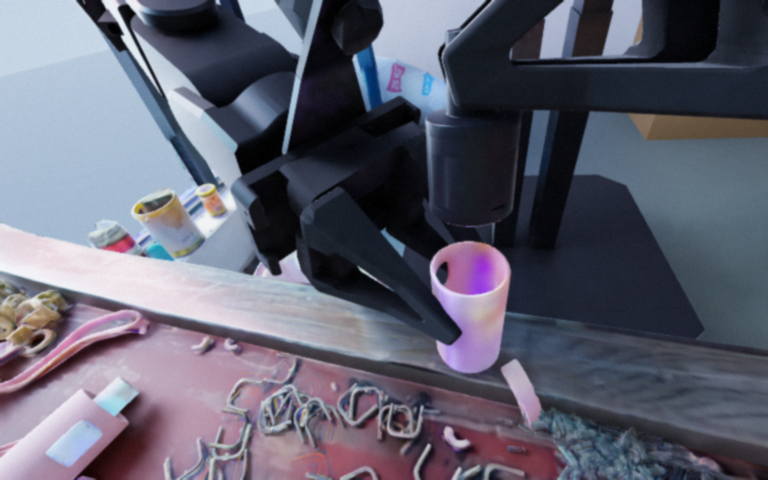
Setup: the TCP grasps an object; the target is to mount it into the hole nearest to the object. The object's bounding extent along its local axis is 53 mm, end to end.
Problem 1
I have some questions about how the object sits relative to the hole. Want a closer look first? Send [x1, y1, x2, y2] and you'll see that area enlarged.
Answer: [330, 10, 660, 340]
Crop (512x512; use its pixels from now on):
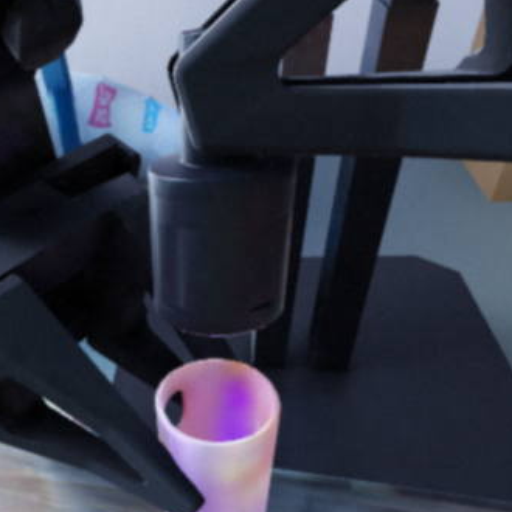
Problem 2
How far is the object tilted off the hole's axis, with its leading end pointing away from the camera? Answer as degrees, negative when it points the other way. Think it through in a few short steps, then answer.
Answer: Leading end at (217, 307)
30 mm back along its center line: (219, 166)
If it were straight, that would be at (220, 175)
The difference has a component of 11.3 px away from the camera
At about 2.22 px/mm, that's 11.3 / 2.22 = 5.1 mm
Its top leans asin(5.1 / 30) = 10° that way, so its leading end points toward the camera
So: -10
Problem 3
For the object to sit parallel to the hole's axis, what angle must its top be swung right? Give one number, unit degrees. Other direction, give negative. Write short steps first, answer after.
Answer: Leading end at (217, 307)
30 mm back along its center line: (219, 166)
If it were straight, that would be at (220, 175)
The difference has a component of 0.7 px left
At about 5.55 px/mm, that's 0.7 / 5.55 = 0.1 mm
Its top leans asin(0.1 / 30) = 0° that way
So: 0
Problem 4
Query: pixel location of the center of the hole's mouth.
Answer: (216, 398)
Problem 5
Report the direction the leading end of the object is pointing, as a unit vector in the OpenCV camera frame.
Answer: [0.12, 0.84, 0.52]
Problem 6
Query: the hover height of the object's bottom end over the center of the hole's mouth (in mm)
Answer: 28.8 mm
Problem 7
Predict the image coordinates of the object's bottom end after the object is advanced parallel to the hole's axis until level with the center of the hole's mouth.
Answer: (215, 396)
